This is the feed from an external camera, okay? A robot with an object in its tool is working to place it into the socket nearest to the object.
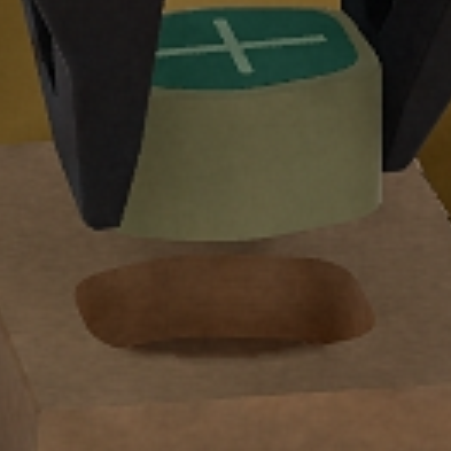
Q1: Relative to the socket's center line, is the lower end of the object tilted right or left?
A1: Right
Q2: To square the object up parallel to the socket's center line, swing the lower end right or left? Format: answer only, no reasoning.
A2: Left
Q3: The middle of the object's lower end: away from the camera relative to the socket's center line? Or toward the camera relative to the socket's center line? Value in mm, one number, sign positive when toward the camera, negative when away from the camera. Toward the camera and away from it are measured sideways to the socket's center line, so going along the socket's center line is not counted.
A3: 3.8
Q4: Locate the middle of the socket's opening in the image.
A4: (223, 305)
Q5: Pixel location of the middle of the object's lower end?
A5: (230, 190)
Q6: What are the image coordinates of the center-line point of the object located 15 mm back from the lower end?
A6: (229, 57)
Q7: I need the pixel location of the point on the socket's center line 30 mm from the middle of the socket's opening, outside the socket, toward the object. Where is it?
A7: (232, 44)
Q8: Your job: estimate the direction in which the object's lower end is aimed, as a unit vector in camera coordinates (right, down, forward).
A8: [0.01, 0.90, 0.44]
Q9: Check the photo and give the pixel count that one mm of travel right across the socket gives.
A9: 9.5
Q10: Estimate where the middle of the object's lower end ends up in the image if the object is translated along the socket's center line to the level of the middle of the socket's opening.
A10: (225, 320)
